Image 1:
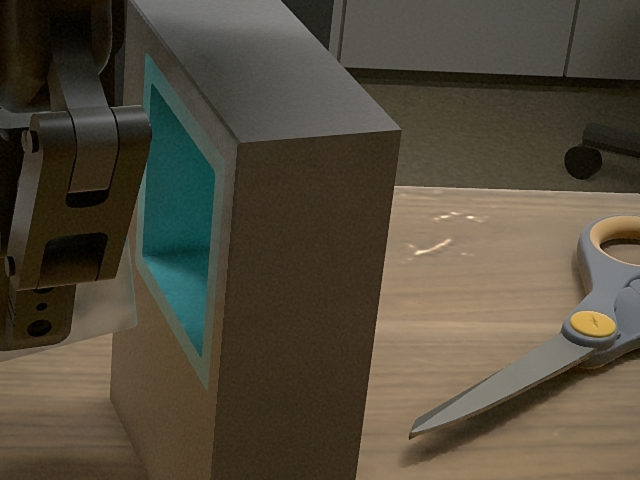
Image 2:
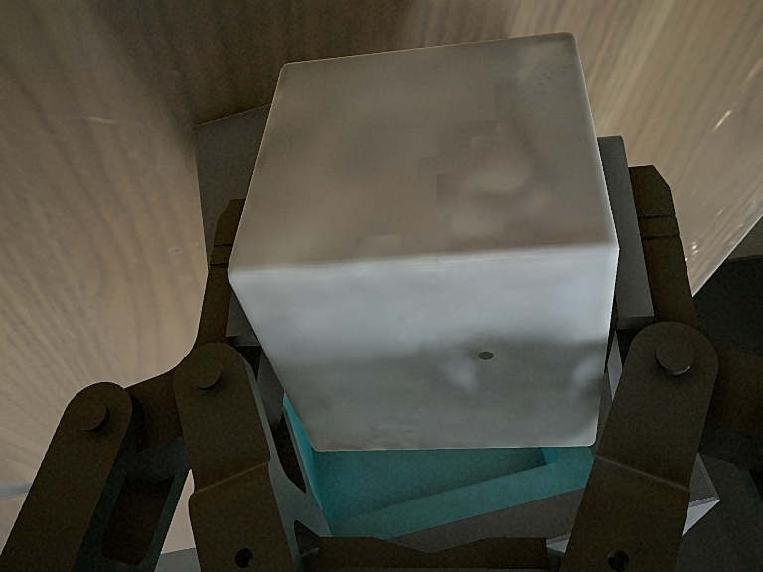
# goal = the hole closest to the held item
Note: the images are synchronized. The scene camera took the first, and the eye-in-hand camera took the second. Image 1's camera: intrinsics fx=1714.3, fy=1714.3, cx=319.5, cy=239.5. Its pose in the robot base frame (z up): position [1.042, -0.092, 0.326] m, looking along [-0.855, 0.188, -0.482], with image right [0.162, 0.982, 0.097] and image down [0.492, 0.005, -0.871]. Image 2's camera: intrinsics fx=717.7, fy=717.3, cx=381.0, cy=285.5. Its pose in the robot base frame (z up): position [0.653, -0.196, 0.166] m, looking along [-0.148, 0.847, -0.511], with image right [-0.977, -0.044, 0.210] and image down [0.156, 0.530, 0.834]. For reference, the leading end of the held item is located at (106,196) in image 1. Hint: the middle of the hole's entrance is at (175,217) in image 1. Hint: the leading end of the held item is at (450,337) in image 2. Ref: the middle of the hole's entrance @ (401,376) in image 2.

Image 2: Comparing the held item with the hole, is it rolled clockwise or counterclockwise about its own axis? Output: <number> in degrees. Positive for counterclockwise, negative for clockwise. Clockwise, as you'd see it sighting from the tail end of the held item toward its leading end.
-14

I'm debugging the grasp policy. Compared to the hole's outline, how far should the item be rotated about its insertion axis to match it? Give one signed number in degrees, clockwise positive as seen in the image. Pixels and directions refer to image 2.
-14°

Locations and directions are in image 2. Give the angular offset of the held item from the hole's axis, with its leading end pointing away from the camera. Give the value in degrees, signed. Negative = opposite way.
-11

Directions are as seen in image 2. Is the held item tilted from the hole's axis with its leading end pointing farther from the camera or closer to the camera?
Closer

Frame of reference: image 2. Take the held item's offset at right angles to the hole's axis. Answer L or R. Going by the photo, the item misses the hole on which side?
R

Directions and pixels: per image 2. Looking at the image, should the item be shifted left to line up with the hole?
Yes

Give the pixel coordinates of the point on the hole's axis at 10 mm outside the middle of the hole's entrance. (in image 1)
(141,221)

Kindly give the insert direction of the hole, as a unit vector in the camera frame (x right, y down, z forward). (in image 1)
[0.93, -0.10, 0.36]

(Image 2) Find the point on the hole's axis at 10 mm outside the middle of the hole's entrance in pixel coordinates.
(394,359)

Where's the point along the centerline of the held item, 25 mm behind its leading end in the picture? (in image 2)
(437,259)

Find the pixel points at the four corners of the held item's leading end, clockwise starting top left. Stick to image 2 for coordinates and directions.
(339,254), (566,239), (596,448), (312,454)

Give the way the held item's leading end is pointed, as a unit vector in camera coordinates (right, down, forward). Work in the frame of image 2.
[0.16, 0.64, 0.75]

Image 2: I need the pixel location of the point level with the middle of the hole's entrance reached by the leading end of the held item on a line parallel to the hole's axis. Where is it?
(455,367)

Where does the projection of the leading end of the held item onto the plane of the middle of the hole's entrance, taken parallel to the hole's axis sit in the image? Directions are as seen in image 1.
(162,191)

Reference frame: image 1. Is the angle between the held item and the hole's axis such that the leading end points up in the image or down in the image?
Up

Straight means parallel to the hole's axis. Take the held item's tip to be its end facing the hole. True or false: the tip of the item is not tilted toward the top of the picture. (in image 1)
False
